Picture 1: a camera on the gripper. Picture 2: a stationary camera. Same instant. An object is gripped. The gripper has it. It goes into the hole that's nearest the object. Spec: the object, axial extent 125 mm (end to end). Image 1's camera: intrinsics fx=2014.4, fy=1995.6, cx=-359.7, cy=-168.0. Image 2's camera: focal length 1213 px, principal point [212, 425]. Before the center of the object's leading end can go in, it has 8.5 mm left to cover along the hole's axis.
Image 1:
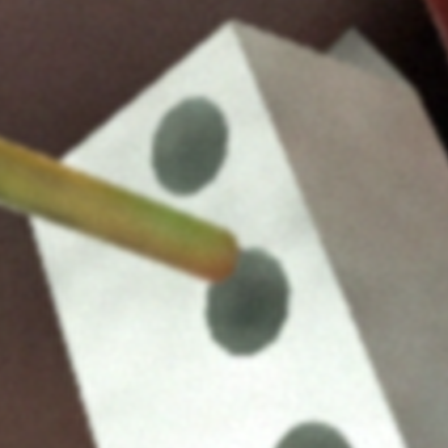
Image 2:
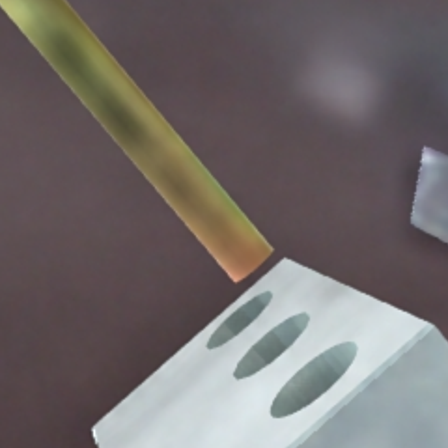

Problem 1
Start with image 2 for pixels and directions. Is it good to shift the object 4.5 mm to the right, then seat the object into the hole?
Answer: No. That move goes the wrong way. Swing the object's tail end 4 deg nearer to the camera, pivoting on its leading end. Shift the object 4.5 mm to the left. Then slide it straight in.
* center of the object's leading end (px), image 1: [217, 255]
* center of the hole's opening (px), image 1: [246, 301]
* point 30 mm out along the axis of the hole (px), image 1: [35, 237]
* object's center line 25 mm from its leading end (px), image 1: [35, 184]
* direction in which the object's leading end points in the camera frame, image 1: [0.84, 0.37, 0.40]
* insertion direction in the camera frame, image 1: [0.84, 0.32, 0.45]
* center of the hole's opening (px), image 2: [271, 345]
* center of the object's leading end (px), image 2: [253, 265]
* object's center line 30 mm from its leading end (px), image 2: [84, 61]
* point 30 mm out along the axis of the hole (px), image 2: [104, 149]
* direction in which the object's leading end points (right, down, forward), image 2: [0.64, 0.73, 0.22]
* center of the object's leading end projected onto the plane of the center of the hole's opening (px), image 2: [298, 319]
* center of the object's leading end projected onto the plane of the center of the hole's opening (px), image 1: [275, 273]
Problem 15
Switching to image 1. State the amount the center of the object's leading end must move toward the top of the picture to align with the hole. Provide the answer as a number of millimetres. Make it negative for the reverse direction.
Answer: -3.7
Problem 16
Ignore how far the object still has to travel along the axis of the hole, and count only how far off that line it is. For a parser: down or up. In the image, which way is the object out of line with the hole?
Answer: up
